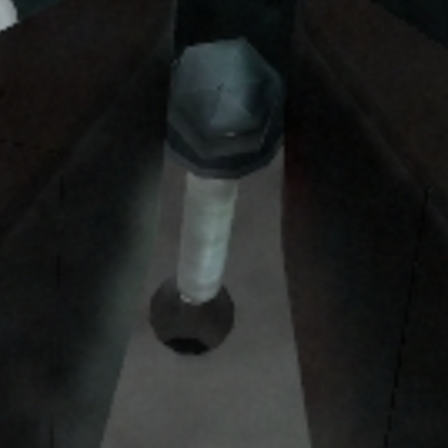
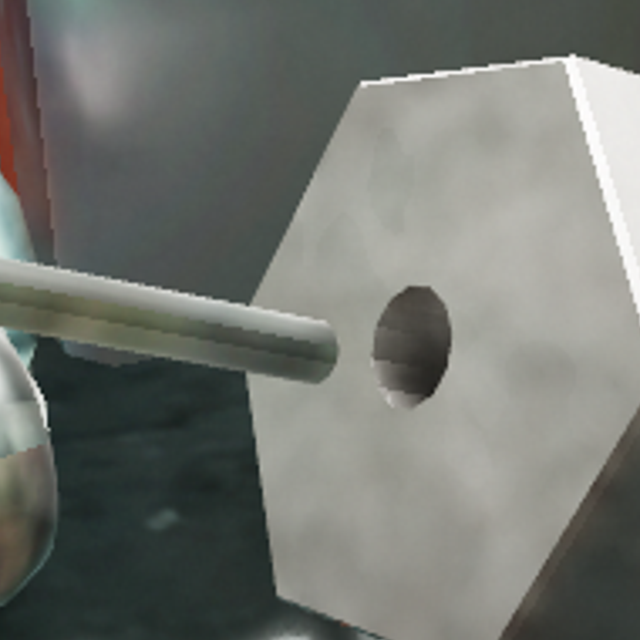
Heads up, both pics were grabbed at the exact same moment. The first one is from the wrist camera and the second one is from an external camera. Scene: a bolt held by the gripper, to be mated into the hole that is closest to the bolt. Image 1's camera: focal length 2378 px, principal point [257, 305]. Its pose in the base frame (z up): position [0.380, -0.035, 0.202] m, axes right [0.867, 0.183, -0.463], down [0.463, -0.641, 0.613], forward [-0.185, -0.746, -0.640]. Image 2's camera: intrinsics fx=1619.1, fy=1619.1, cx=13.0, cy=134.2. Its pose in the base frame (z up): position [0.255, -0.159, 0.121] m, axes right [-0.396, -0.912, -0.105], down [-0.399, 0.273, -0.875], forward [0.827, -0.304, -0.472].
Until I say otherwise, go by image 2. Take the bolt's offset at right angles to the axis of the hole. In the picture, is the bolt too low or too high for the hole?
It's too low in the picture.

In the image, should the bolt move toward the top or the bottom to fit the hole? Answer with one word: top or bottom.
top
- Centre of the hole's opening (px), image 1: [191, 313]
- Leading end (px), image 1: [198, 282]
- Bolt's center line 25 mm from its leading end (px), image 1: [207, 215]
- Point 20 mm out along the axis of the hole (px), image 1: [198, 266]
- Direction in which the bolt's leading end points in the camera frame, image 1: [-0.05, 0.23, 0.97]
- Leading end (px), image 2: [324, 354]
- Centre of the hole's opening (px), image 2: [410, 346]
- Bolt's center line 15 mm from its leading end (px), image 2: [129, 317]
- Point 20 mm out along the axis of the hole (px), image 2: [159, 294]
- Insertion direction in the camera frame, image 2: [0.90, 0.22, 0.38]
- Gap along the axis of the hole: 0.66 cm
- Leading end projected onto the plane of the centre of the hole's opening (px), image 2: [403, 369]
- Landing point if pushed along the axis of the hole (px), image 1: [196, 297]

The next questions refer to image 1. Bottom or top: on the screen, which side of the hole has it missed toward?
top

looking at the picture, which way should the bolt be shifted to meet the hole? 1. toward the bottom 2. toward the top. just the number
1
